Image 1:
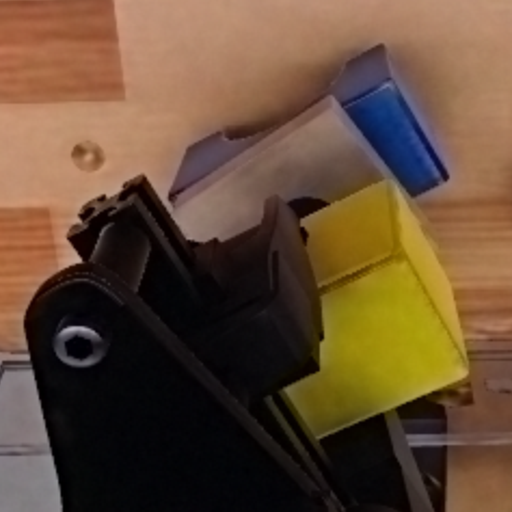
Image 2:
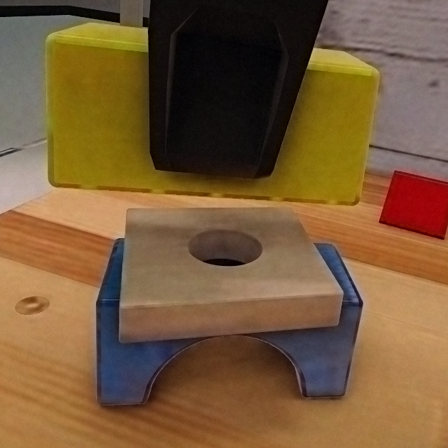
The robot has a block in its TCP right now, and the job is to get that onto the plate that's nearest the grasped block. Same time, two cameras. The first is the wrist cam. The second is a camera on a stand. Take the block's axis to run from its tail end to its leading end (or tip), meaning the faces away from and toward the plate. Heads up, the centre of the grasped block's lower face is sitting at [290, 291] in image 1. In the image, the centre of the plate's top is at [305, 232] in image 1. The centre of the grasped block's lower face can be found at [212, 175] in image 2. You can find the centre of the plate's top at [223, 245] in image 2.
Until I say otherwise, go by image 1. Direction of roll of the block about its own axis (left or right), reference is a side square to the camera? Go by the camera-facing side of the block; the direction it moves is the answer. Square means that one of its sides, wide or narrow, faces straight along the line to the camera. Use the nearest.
Left
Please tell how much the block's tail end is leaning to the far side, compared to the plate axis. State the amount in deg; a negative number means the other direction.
-1.4
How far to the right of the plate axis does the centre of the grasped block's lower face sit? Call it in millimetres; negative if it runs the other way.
-2.4
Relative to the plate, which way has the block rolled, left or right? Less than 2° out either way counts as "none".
Right
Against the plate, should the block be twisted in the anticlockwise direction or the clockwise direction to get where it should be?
anticlockwise
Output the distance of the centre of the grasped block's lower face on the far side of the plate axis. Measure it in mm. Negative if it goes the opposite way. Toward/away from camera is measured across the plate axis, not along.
3.4
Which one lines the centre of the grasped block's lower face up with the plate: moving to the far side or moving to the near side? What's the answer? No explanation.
Near side
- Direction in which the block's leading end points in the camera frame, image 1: [0.02, -0.30, 0.95]
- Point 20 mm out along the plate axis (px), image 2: [230, 165]
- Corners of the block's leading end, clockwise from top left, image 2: [83, 145], [332, 164], [360, 209], [46, 189]
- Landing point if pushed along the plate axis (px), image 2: [207, 248]
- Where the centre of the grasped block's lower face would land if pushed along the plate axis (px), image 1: [294, 245]
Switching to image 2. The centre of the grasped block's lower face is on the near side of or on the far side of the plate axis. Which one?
Near side
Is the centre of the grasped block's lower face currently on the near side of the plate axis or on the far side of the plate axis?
Near side
